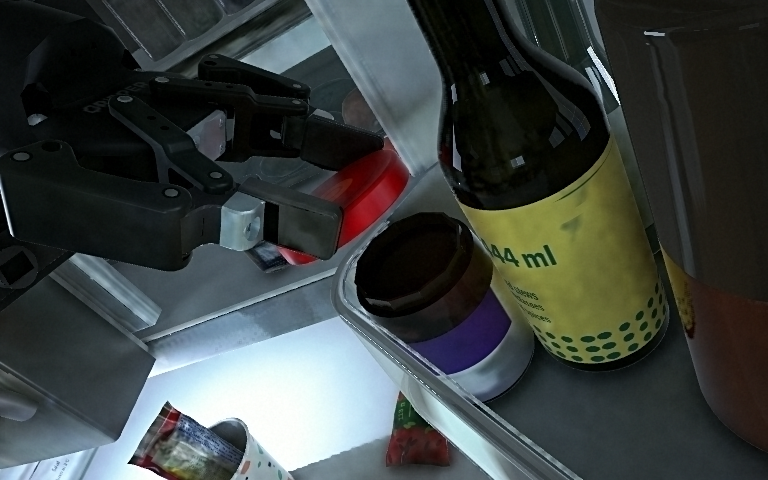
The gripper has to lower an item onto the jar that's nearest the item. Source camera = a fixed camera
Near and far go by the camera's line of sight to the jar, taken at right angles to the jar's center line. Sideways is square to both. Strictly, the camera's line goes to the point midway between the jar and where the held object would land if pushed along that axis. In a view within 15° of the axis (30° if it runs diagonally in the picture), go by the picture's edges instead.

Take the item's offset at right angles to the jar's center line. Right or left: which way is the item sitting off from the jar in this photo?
left
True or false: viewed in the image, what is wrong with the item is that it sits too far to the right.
False
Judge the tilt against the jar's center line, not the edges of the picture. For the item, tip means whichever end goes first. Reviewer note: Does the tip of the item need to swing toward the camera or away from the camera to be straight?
The tip needs to swing 13° away from the camera.
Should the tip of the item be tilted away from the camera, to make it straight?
Yes
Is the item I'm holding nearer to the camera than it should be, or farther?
It's nearer than it should be.
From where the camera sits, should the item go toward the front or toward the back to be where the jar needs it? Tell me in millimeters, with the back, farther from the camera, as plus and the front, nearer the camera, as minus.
+6.4 mm
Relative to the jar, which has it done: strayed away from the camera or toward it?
toward
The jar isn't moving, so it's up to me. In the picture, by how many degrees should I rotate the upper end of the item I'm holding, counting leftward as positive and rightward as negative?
-2°
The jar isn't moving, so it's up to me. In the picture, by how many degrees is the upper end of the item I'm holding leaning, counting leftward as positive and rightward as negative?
2°
